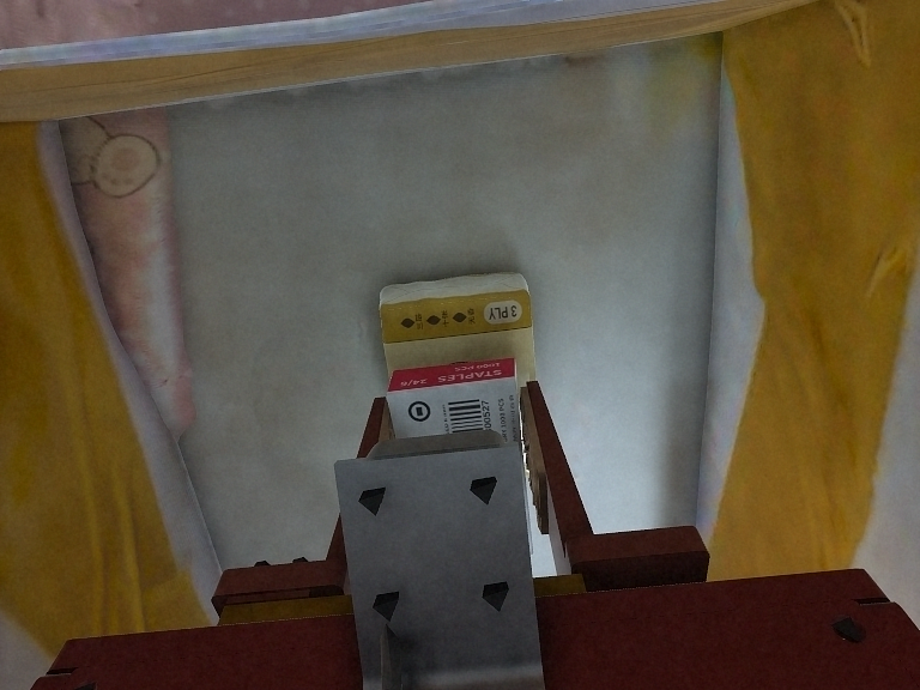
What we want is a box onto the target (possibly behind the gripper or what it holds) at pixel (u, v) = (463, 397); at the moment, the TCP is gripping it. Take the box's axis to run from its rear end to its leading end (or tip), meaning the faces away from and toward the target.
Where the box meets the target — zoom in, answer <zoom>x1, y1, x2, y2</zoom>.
<zoom>210, 220, 660, 670</zoom>
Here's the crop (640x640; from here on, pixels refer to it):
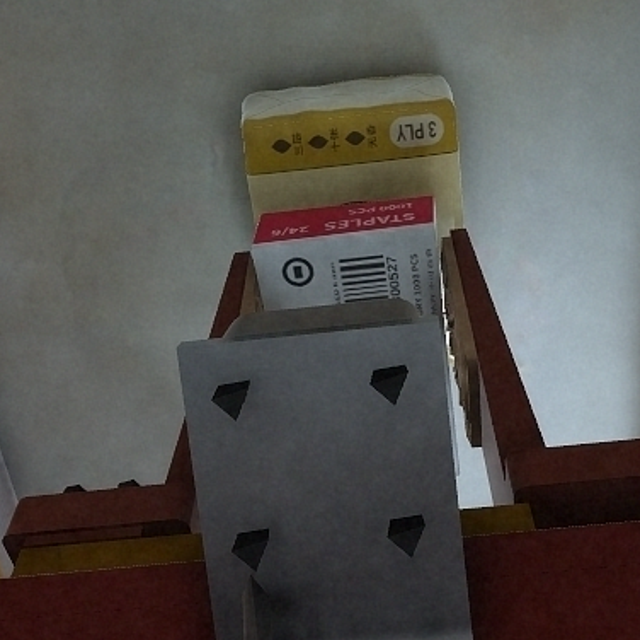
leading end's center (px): (363, 330)
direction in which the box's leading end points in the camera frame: [-0.01, -0.44, 0.90]
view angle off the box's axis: 37°
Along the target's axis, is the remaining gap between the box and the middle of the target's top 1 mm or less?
no
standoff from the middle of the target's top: 18.8 mm
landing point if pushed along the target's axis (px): (361, 289)
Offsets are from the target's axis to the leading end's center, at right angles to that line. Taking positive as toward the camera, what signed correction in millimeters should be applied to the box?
+10.6 mm
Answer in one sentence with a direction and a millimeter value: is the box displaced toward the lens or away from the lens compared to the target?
It is displaced 10.6 mm away from the lens.
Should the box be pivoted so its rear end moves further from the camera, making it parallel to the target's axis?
no
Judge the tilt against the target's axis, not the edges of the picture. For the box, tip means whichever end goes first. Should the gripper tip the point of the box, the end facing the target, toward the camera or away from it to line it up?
Away from it
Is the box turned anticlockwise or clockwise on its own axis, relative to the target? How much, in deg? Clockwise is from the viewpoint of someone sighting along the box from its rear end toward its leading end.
0°
